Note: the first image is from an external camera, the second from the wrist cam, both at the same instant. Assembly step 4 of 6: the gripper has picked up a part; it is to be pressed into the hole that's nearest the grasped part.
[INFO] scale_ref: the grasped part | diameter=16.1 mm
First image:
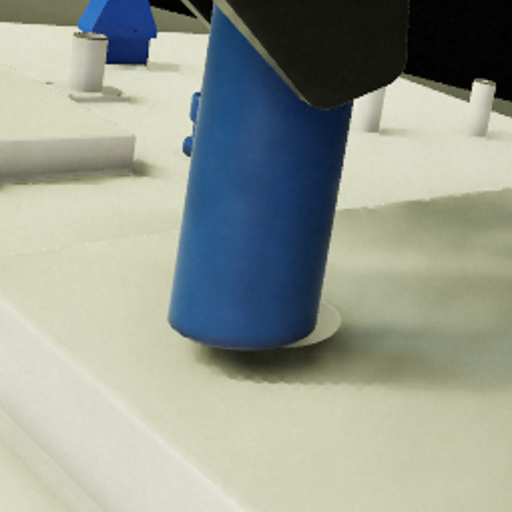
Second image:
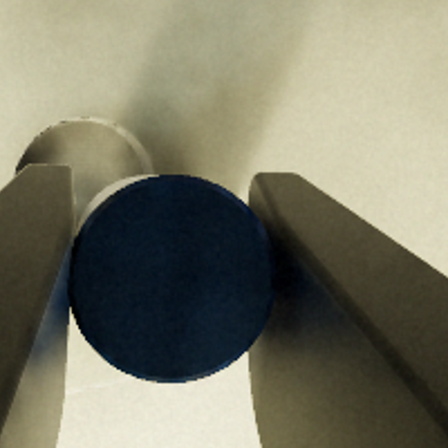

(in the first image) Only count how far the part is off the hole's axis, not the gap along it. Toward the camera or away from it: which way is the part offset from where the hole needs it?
Toward
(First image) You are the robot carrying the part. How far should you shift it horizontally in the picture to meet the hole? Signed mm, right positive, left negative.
+3 mm
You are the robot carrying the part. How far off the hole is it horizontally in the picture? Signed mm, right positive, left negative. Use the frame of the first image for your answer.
-3 mm
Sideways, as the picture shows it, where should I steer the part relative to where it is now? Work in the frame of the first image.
Further right
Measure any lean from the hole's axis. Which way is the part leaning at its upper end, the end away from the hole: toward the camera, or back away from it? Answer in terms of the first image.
Back away from it
